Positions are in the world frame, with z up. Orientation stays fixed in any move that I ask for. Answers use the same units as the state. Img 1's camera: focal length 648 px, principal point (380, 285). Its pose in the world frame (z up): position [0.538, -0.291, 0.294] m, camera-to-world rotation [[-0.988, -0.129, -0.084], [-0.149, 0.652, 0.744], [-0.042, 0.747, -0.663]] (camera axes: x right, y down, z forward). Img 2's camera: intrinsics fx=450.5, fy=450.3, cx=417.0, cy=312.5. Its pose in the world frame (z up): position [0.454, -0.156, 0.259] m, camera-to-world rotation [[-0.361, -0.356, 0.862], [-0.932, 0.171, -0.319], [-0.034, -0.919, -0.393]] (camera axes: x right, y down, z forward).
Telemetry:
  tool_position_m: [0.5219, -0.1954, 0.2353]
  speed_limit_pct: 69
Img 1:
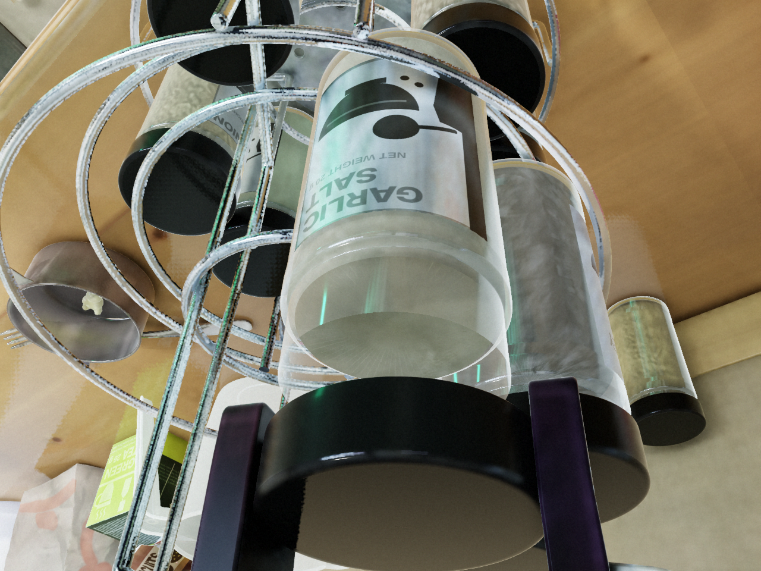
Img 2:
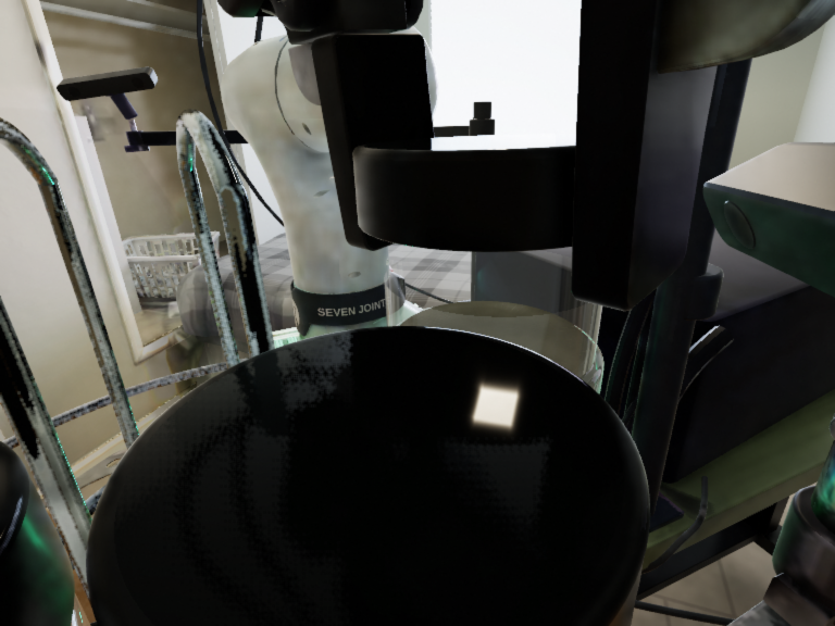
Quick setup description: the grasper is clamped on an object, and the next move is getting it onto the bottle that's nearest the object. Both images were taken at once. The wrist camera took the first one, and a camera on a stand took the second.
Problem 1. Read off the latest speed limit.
69%
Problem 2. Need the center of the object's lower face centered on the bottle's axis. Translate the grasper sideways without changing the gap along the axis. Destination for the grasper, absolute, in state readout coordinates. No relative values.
[0.5241, -0.1971, 0.2353]
